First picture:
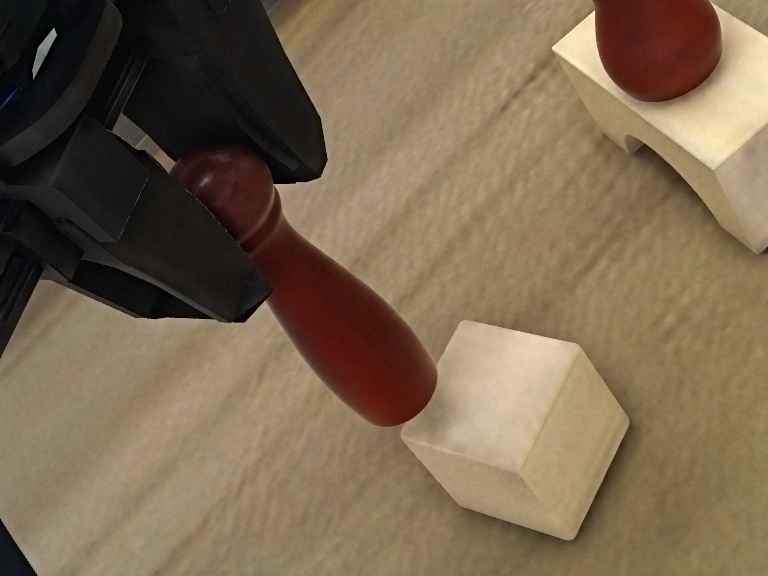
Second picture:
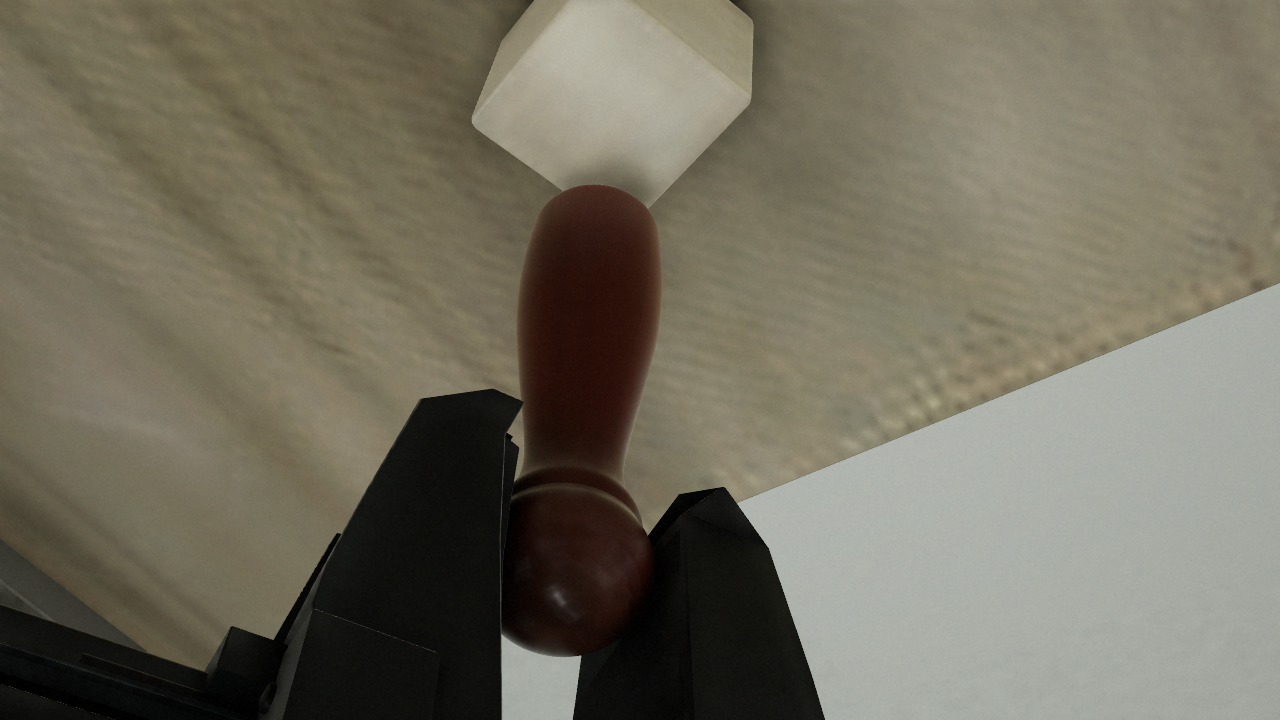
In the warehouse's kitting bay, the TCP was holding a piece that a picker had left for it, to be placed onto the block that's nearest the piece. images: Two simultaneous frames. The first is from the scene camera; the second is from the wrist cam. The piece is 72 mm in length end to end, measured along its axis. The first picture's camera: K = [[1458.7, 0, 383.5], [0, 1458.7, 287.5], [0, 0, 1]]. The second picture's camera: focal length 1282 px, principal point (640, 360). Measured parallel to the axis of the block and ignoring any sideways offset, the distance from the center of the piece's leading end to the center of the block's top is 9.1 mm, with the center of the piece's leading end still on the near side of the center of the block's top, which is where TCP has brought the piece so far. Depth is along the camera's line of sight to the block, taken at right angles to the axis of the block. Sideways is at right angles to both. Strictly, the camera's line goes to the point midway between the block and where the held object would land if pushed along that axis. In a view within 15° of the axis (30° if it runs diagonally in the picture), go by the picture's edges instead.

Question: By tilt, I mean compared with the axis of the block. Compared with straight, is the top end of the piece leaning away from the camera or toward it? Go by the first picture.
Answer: Toward
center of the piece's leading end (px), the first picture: (398, 388)
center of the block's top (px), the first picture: (486, 389)
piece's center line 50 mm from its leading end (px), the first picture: (262, 243)
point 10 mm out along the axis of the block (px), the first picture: (463, 362)
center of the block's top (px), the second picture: (608, 114)
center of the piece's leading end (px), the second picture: (596, 236)
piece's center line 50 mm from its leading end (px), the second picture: (572, 478)
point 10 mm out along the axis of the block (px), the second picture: (603, 149)
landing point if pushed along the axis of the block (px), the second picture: (601, 203)
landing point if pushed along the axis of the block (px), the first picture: (419, 411)
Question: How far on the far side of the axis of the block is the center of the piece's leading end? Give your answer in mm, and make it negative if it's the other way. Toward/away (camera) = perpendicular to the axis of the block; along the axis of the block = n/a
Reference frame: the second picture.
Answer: 14.5
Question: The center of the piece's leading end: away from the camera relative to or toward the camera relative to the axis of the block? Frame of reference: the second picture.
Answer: away
